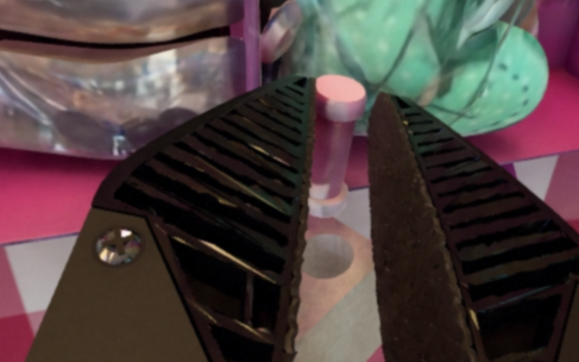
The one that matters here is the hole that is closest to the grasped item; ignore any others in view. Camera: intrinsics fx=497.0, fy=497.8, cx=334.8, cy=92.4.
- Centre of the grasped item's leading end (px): [321, 201]
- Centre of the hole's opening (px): [324, 255]
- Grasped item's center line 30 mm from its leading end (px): [343, 101]
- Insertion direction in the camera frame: [0.04, 0.87, 0.50]
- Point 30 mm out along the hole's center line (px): [318, 164]
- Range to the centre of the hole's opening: 13.8 cm
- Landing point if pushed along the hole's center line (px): [324, 247]
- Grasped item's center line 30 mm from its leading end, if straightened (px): [314, 99]
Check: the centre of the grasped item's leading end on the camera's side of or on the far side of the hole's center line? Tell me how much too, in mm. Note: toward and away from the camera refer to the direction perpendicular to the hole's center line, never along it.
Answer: Far side, 2.8 mm
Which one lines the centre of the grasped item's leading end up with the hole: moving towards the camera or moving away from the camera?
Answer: Towards
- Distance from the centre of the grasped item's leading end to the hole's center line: 2.8 mm
